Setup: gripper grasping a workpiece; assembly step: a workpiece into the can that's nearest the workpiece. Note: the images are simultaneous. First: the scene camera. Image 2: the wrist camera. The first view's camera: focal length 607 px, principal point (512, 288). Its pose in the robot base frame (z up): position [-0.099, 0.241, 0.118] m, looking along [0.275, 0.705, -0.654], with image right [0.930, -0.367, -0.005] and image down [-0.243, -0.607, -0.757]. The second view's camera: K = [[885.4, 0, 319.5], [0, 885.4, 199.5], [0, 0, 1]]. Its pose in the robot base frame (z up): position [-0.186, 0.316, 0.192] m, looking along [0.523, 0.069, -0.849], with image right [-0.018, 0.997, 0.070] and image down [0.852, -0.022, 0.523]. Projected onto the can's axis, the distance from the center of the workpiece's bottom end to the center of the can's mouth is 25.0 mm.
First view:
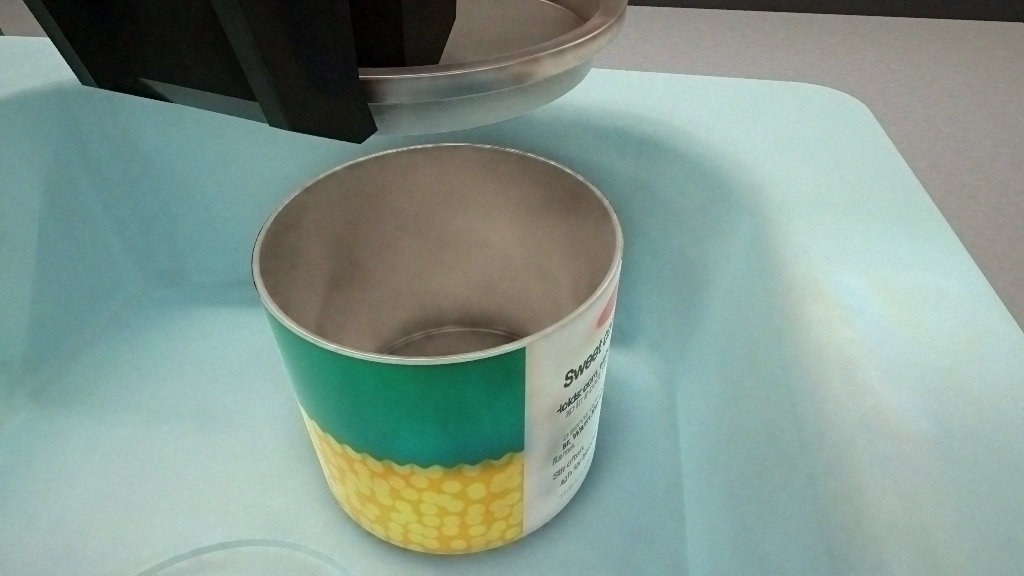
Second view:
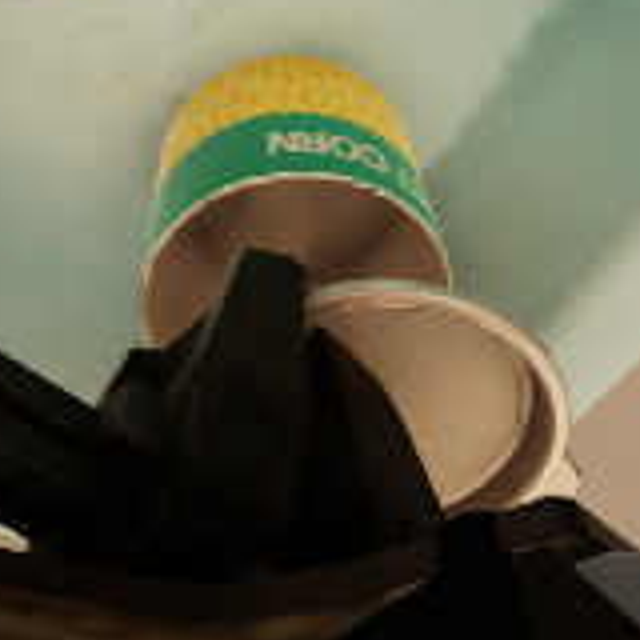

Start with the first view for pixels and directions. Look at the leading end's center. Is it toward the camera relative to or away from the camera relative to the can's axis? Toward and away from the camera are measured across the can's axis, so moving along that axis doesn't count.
Away
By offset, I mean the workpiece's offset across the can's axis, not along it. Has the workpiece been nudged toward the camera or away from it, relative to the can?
Away from it
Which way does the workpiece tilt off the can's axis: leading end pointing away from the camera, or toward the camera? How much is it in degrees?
Away, 1 deg
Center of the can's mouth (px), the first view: (440, 227)
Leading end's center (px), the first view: (416, 51)
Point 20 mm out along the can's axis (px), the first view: (429, 113)
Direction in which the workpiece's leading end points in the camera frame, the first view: [0.01, 0.75, 0.66]
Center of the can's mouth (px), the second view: (298, 309)
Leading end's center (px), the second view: (371, 408)
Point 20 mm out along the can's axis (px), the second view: (303, 383)
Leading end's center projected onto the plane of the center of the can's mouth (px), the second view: (355, 314)
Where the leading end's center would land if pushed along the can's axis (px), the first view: (431, 192)
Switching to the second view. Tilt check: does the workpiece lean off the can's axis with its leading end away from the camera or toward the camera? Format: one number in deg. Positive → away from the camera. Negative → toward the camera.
1
